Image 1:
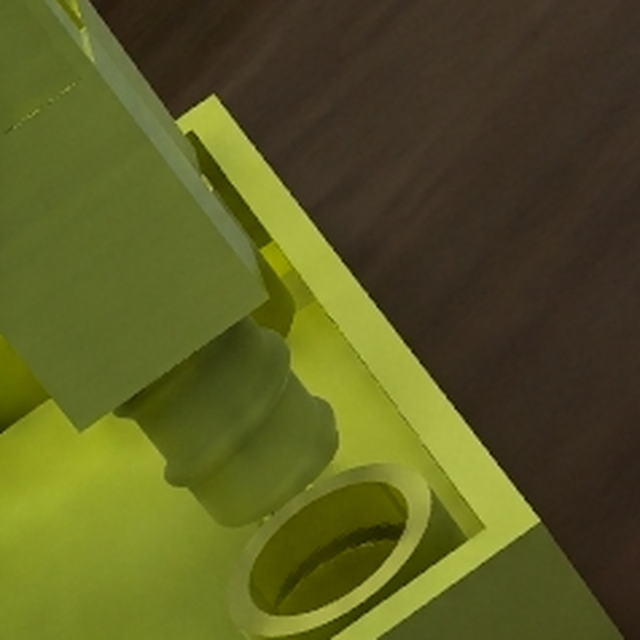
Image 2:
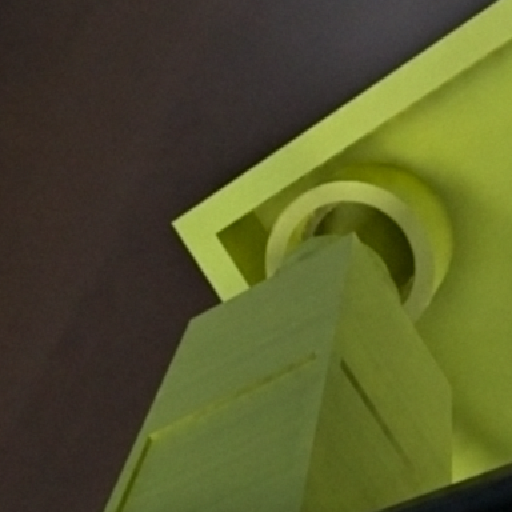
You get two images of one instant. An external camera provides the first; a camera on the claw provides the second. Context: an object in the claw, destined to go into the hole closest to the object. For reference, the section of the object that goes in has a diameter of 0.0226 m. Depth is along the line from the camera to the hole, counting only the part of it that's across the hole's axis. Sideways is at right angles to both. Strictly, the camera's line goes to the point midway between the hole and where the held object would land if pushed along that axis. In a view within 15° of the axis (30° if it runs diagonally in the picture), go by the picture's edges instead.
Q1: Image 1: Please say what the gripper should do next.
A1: Tilt the object's rear end 13 deg towards the camera, pivoting on its leading end. Then push it straight in.
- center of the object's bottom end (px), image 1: (280, 480)
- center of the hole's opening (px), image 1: (328, 548)
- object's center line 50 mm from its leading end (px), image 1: (53, 187)
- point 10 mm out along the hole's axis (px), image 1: (289, 497)
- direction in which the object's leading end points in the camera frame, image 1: [0.55, 0.76, 0.34]
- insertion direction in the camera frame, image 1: [0.46, 0.70, 0.54]
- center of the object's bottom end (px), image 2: (333, 287)
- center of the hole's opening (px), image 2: (348, 267)
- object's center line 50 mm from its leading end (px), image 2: (302, 434)
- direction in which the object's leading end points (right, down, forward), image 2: [0.15, -0.47, 0.87]
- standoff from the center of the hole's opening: 12.5 mm
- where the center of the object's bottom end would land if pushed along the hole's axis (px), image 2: (348, 271)
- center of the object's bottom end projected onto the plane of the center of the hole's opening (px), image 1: (328, 544)
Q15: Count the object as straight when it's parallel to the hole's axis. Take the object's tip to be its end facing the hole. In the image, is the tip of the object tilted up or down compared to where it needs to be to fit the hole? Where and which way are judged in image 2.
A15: up
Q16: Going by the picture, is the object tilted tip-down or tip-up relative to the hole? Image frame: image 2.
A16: tip-up
